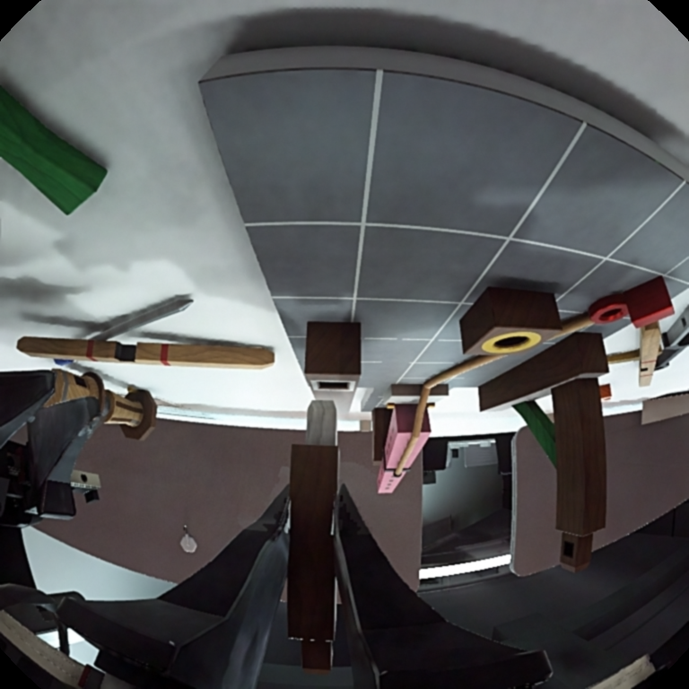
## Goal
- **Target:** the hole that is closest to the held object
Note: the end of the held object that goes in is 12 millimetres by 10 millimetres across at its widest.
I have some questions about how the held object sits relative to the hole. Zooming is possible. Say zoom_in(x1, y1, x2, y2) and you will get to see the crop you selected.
zoom_in(200, 330, 400, 530)
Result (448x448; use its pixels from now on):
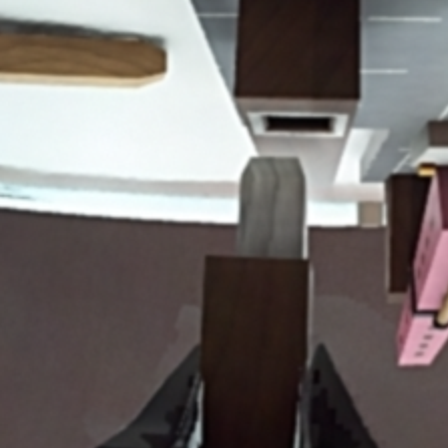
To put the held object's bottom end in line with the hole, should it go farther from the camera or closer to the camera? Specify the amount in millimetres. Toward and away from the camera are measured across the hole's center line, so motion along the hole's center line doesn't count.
2.1 mm farther
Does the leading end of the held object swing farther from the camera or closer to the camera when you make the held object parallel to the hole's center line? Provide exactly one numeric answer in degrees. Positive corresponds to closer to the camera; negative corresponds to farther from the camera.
4
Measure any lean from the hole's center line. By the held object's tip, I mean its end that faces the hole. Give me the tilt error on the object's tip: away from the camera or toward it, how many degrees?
Away from the camera, 4°
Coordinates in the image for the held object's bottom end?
(276,163)
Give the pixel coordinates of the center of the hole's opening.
(298,125)
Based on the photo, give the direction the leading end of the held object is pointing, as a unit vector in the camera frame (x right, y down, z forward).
[0.02, -0.92, 0.40]
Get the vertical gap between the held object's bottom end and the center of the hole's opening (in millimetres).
6.9
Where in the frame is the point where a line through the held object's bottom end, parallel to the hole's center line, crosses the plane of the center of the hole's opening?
(277,122)
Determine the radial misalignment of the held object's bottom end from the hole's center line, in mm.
4.0
